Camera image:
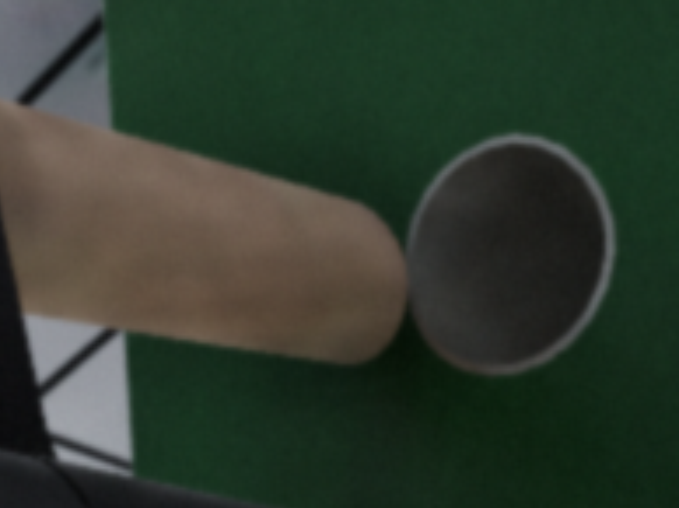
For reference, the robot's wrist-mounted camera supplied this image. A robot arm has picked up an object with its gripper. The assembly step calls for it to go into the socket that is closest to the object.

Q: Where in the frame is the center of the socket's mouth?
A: (502, 250)
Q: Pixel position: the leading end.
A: (354, 282)
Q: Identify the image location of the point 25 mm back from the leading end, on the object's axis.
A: (103, 224)
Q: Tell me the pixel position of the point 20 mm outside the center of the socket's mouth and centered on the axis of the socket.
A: (310, 137)
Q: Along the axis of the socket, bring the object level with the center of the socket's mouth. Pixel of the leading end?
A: (379, 296)
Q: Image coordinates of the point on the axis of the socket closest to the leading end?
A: (476, 235)
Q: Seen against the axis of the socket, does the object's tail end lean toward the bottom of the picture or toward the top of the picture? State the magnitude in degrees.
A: down, 12°
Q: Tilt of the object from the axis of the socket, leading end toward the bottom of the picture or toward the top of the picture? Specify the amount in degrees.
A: up, 12°
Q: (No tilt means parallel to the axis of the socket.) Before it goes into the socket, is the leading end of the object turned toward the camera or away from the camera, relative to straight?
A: away
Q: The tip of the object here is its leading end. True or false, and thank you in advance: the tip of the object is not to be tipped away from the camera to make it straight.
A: True
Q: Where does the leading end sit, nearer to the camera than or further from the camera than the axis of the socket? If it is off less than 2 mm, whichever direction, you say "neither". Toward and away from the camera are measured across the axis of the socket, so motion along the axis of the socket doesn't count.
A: further
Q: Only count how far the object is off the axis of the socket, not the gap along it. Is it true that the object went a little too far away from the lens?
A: Yes
